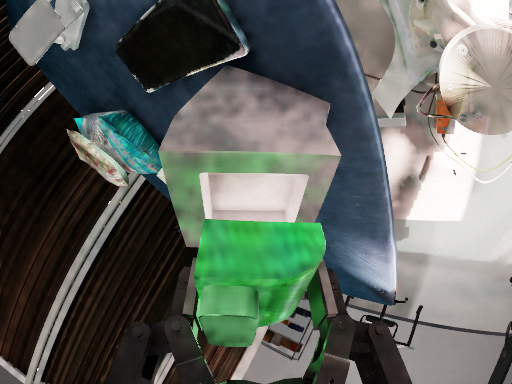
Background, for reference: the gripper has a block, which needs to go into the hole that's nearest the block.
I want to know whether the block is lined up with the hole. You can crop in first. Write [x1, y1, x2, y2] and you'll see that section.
[140, 134, 390, 384]
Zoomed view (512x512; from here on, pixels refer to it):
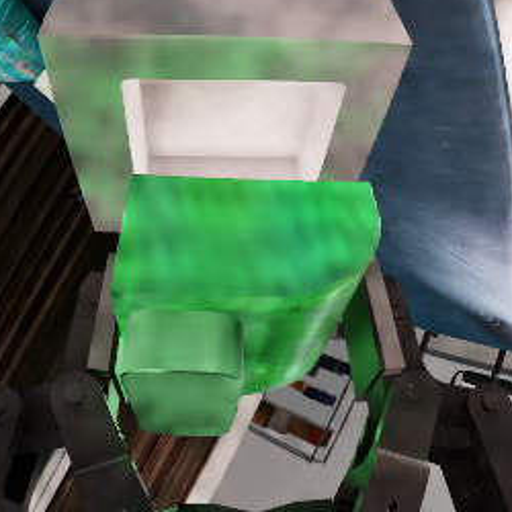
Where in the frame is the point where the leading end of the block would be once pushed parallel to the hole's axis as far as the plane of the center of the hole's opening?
(238,166)
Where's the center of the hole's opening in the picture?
(229,159)
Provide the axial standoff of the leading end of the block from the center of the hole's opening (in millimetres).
33.0
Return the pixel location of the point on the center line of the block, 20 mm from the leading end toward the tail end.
(244,311)
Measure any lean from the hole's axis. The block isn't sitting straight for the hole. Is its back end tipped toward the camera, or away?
Toward
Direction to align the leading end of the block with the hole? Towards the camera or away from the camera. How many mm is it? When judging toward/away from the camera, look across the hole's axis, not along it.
4.1 mm towards
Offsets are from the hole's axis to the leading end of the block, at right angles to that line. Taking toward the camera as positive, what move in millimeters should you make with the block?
4.1 mm
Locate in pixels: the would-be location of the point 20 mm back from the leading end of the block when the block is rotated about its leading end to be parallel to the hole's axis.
(245,315)
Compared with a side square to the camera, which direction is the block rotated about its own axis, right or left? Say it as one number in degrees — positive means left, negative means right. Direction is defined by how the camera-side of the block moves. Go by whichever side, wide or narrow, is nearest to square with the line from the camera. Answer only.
-6
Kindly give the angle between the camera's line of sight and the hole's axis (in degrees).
52
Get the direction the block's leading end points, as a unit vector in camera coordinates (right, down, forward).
[-0.02, -0.63, 0.77]
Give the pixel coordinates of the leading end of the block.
(242,252)
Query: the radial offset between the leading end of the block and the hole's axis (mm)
5.0
